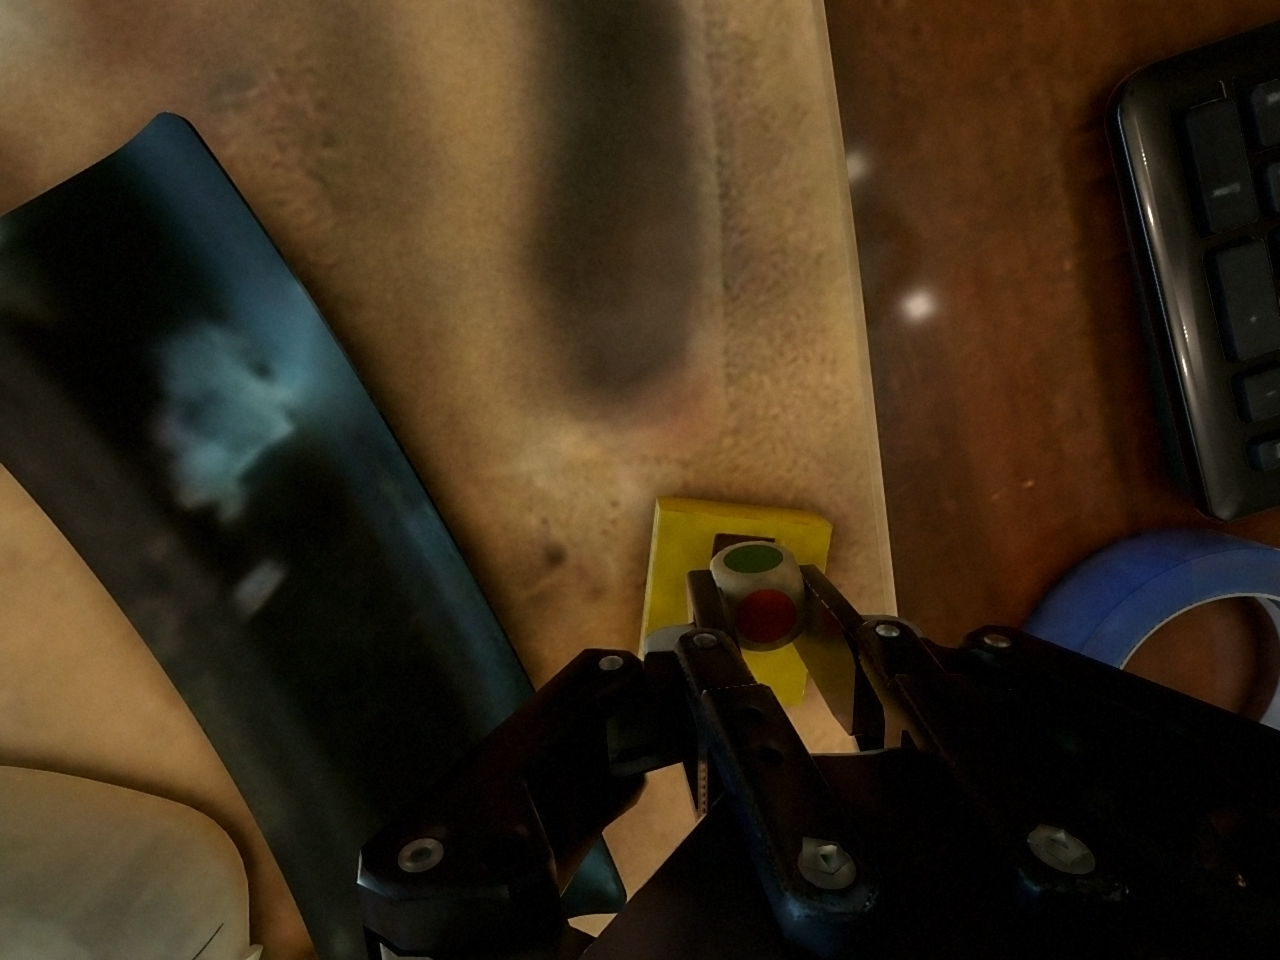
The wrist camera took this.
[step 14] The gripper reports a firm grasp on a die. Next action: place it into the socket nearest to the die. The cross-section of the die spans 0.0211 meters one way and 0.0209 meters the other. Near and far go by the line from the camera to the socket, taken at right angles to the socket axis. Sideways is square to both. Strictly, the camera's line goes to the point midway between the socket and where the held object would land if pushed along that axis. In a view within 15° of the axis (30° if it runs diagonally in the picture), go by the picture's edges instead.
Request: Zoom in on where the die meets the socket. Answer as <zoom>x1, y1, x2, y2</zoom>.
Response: <zoom>660, 440, 850, 630</zoom>
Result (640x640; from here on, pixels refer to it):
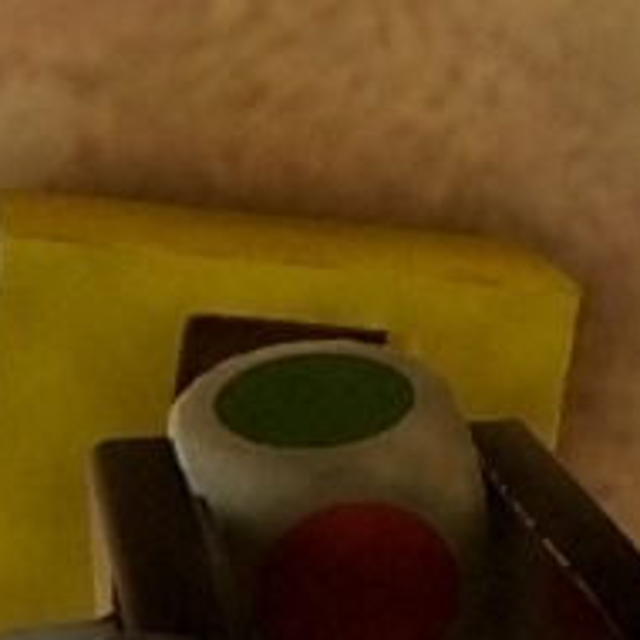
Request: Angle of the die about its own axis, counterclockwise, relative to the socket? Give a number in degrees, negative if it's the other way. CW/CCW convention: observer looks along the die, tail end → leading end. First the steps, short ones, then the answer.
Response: Across its leading end, its midline runs from [171, 473] to [423, 436]
Matched to the socket, that would run from [171, 444] to [421, 465]
So it's rolled about 15° counterclockwise
Final answer: 15
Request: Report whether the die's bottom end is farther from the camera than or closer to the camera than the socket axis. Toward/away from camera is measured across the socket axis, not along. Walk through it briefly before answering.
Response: Leading end at [297, 454], socket at [288, 438]
Gap along the axis ≈ 22.6 mm
Pushed straight in, it lands at [251, 370]
Its miss has a component of 77.6 px closer to the camera
Scale that way ≈ 10.35 px/mm
Offset = 77.6 / 10.35 = 7.5 mm
Final answer: Closer
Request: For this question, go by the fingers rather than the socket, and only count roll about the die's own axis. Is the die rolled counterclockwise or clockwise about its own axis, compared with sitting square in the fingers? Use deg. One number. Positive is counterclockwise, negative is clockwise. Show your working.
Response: Across its leading end, its midline runs from [171, 473] to [423, 436]
Square in the fingers, that would run from [170, 461] to [423, 448]
So it's rolled about 6° counterclockwise
Final answer: 6
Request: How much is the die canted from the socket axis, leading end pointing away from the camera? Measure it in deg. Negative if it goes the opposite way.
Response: -7
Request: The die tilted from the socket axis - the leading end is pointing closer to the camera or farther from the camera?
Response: Closer
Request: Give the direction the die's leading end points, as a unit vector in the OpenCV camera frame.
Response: [-0.03, -0.33, 0.94]
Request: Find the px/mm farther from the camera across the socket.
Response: 10.3
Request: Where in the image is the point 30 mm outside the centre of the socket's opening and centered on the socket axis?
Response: [358, 566]
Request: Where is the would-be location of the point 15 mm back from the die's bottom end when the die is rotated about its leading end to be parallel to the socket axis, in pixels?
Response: [334, 523]
